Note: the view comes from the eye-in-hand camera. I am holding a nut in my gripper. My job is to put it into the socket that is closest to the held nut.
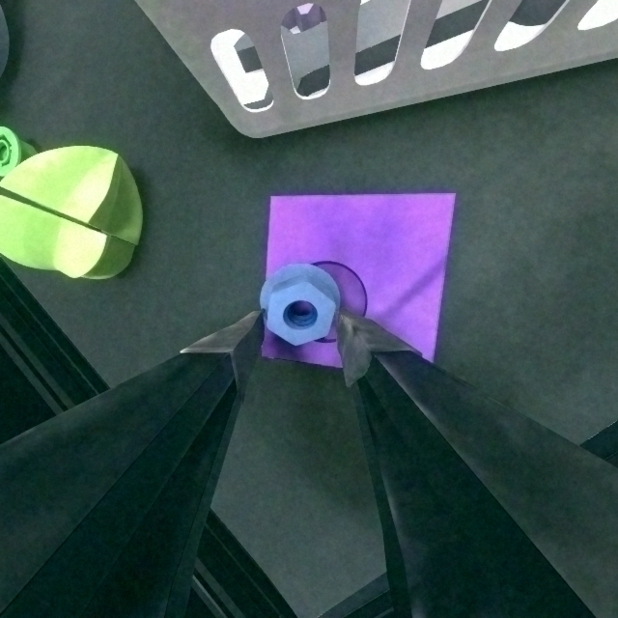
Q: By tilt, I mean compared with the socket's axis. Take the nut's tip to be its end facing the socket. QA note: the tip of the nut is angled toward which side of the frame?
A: Left
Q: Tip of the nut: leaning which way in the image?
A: Left
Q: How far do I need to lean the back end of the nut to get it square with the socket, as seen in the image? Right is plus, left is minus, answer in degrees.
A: -12°
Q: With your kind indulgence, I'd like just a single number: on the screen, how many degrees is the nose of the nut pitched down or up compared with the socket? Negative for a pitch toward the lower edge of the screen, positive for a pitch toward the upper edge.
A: +24°
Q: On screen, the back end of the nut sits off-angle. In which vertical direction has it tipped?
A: Down
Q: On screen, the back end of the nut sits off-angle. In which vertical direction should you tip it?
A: Up
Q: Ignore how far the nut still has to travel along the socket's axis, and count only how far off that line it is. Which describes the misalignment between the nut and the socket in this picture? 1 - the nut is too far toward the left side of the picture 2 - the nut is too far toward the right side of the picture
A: 1
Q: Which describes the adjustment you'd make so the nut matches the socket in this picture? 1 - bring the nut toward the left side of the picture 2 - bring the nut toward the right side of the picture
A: 2
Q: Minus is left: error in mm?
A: -9.6 mm
